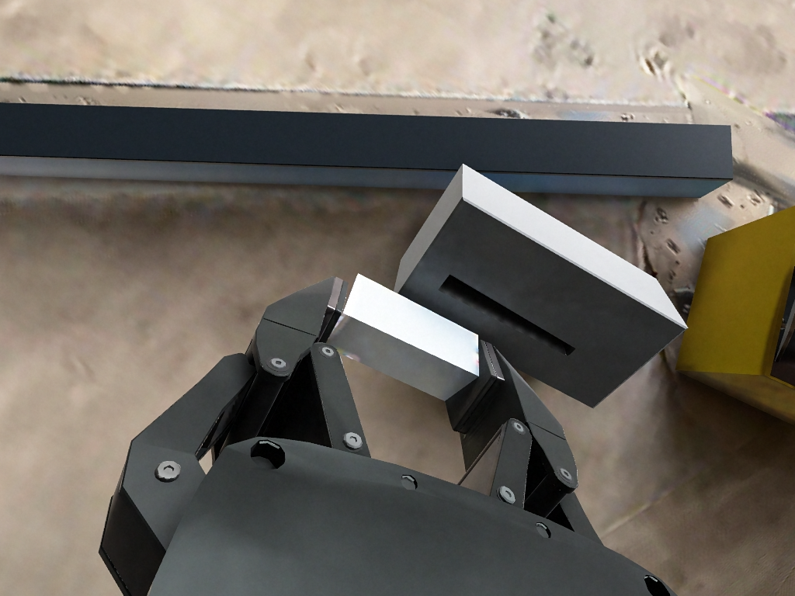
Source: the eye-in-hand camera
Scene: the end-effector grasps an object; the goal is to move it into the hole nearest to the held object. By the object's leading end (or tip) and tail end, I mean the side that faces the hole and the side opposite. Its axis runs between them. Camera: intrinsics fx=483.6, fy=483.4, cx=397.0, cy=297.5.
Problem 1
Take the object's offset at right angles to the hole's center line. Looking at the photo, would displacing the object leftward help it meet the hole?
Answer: No

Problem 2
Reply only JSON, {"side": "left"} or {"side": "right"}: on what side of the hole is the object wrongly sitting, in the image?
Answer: {"side": "left"}

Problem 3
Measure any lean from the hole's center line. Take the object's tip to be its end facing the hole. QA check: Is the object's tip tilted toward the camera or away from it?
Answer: The tip is tilted 9° toward the camera.

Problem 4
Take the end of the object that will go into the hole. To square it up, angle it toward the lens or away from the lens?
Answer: Away from the lens

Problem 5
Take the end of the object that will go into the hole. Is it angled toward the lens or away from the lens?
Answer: Toward the lens

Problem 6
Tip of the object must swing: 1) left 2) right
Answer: 1

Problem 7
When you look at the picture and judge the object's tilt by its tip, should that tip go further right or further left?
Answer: The tip should go further left.

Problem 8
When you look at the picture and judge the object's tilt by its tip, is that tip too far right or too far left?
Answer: The tip is too far right.

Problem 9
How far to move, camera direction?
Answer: 7 mm away from the camera.

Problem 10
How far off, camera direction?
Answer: 7 mm too close to the camera.
